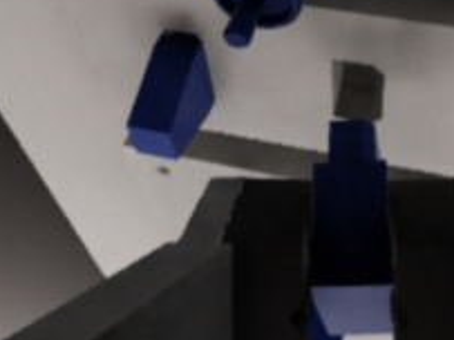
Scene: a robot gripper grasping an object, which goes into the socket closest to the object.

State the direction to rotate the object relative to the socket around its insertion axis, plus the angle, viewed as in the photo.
clockwise, 8°

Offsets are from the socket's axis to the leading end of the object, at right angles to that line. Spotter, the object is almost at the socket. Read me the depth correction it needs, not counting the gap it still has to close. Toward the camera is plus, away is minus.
-4 mm

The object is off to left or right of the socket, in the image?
Right

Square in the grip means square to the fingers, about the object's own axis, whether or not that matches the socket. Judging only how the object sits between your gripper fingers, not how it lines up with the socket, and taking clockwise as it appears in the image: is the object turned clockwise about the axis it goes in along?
No

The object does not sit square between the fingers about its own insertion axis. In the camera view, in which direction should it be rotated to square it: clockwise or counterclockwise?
Clockwise

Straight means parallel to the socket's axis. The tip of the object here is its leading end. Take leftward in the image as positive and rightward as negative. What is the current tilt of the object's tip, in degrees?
10°

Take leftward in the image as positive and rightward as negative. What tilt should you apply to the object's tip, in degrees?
-10°

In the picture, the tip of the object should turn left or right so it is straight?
right
